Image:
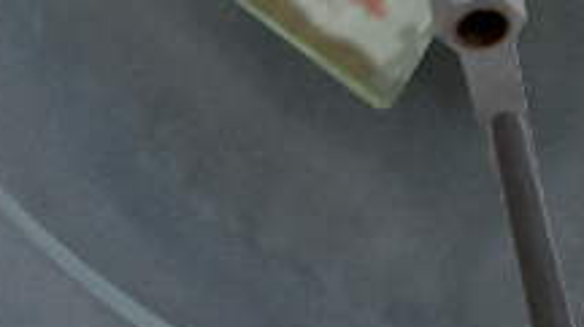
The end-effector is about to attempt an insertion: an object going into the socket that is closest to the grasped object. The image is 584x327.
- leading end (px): (504, 120)
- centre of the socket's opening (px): (482, 28)
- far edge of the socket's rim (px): (486, 46)
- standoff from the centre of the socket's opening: 14.8 mm
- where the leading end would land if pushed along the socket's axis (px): (482, 26)
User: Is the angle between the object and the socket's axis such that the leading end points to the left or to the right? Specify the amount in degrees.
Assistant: 0 degrees
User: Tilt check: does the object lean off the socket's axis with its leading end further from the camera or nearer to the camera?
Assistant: further
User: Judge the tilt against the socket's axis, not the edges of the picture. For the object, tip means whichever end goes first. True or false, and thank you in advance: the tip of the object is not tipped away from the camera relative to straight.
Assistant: False
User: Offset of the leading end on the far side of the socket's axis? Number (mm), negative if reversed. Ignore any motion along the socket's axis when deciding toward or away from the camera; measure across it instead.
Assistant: -0.3
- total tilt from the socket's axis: 13 degrees
